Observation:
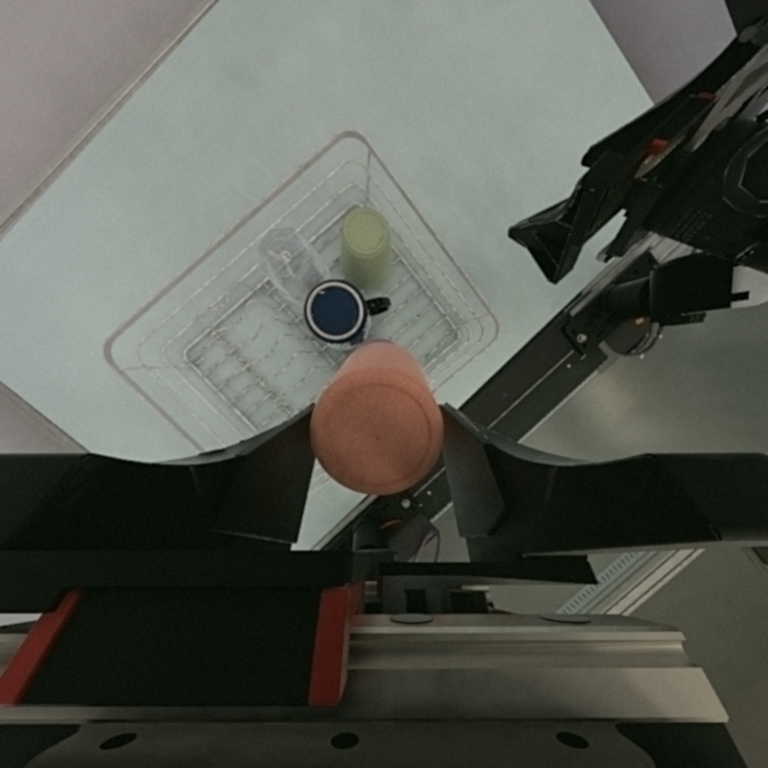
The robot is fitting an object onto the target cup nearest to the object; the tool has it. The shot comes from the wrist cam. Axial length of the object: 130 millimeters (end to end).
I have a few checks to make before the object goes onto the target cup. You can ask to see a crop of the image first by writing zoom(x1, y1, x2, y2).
zoom(300, 320, 440, 460)
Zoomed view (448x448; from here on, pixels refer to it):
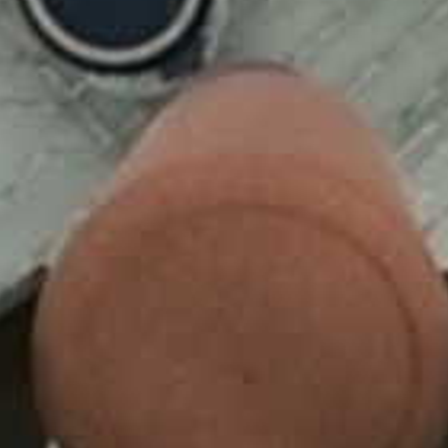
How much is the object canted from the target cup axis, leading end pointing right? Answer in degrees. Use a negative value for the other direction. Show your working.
Leading end at [260, 207]
50 mm back along its center line: [256, 244]
If it were straight, that would be at [269, 230]
The difference has a component of 13.2 px left
At about 3.9 px/mm, that's 13.2 / 3.9 = 3.4 mm
Its tail end leans asin(3.4 / 50) = 4° that way, so its leading end points right
Final answer: +4
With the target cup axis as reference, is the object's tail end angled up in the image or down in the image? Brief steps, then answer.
Leading end at [260, 207]
50 mm back along its center line: [256, 244]
If it were straight, that would be at [269, 230]
The difference has a component of 14.6 px down in the image
At about 3.86 px/mm, that's 14.6 / 3.86 = 3.8 mm
Its tail end leans asin(3.8 / 50) = 4° that way, so its leading end points up in the image
Final answer: down
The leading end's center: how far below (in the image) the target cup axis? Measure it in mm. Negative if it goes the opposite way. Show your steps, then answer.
Leading end at [260, 207], target cup at [262, 149]
Gap along the axis ≈ 23.9 mm
Pushed straight on, it lands at [256, 199]
Its miss has a component of 49.5 px down in the image
Scale that way ≈ 2.82 px/mm
Offset = 49.5 / 2.82 = 17.6 mm
Final answer: +17.6
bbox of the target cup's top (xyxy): [179, 65, 344, 231]
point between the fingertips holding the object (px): [251, 253]
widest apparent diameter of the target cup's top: 168 px
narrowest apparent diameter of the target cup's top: 164 px
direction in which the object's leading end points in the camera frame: [0.01, -0.19, 0.98]
